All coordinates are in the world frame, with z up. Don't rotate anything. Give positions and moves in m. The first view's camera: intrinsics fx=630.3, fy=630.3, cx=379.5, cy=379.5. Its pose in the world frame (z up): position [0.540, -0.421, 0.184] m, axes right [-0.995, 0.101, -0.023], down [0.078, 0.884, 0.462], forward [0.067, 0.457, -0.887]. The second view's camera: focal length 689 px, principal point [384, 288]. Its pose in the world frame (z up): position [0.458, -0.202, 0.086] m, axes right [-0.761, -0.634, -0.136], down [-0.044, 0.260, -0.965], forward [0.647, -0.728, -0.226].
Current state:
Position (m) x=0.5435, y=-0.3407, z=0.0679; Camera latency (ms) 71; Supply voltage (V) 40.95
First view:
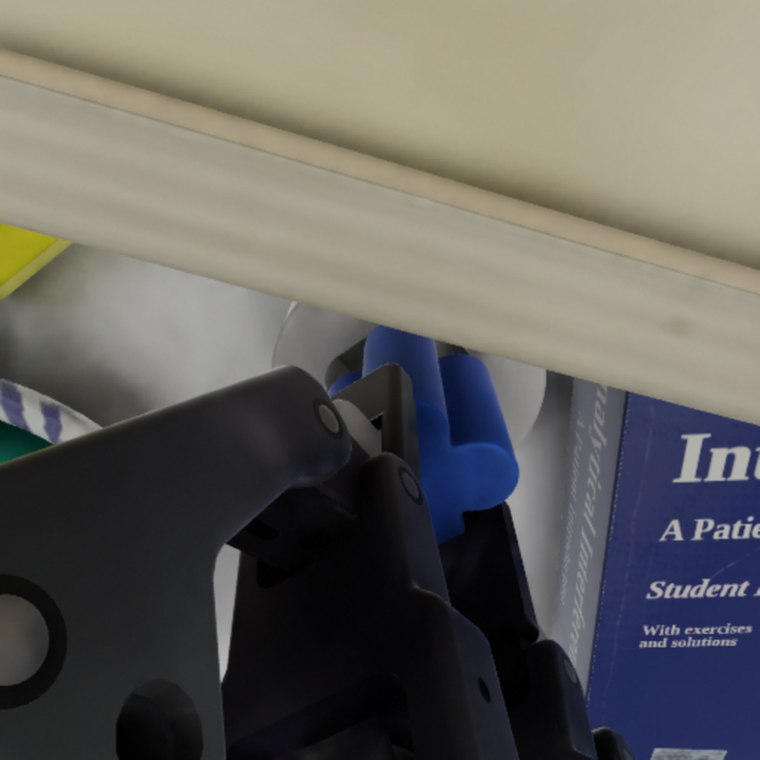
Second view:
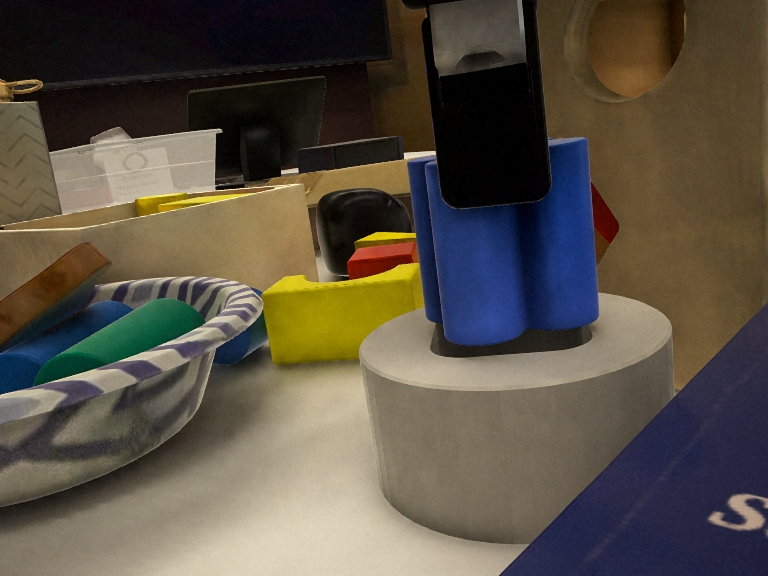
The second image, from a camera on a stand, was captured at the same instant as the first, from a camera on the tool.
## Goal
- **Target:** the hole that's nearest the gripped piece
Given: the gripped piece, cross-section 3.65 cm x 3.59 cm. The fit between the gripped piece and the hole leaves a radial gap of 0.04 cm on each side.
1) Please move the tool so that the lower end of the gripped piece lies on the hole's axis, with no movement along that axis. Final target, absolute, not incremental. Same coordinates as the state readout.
x=0.5436, y=-0.3403, z=0.0679
